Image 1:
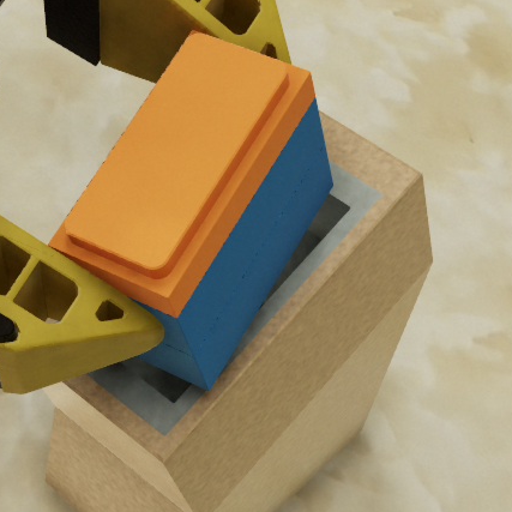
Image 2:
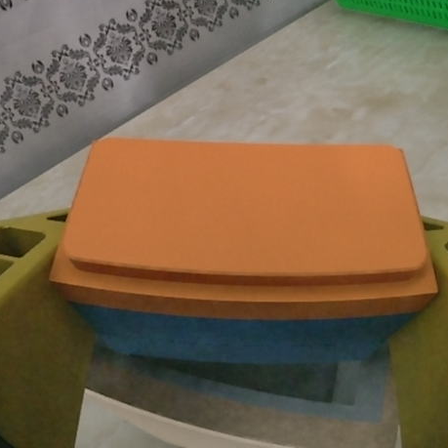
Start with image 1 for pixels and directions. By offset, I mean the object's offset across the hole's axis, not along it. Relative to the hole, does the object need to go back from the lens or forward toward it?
Back from the lens, 2.4 mm.
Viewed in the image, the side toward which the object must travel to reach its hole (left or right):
Left
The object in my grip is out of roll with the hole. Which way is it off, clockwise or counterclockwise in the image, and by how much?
Counterclockwise, by 12°.
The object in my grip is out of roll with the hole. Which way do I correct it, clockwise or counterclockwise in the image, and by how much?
Clockwise, by 12°.
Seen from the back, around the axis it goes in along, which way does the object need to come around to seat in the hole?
Clockwise
